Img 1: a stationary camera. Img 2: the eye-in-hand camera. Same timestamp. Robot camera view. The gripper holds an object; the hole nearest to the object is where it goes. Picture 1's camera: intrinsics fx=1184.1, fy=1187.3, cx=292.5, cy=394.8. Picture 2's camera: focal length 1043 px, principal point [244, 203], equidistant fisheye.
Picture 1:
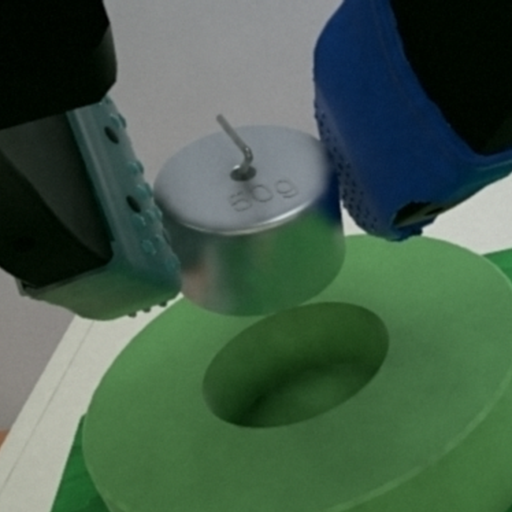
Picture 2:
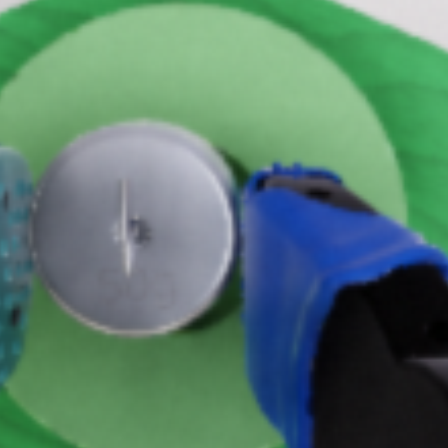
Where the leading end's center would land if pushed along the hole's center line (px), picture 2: [173, 224]
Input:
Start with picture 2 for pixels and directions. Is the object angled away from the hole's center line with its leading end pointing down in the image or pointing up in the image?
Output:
Up
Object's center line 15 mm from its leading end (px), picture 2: [131, 233]
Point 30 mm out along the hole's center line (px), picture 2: [111, 222]
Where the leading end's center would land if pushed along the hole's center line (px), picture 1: [296, 354]
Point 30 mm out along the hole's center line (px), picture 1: [225, 187]
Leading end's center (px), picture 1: [259, 261]
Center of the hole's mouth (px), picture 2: [167, 233]
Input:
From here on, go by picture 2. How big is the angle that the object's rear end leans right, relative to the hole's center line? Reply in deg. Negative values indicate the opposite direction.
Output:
+7
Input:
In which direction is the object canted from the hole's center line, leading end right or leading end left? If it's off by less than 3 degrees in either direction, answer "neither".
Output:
Left
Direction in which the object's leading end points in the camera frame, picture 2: [0.01, -0.11, 0.99]
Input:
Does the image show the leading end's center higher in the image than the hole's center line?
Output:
Yes
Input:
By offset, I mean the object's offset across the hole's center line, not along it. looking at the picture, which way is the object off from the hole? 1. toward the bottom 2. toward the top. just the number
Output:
2
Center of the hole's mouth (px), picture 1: [294, 361]
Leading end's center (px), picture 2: [145, 217]
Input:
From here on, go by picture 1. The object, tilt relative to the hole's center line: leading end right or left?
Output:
Left
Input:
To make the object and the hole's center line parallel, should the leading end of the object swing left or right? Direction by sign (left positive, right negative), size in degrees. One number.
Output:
-9
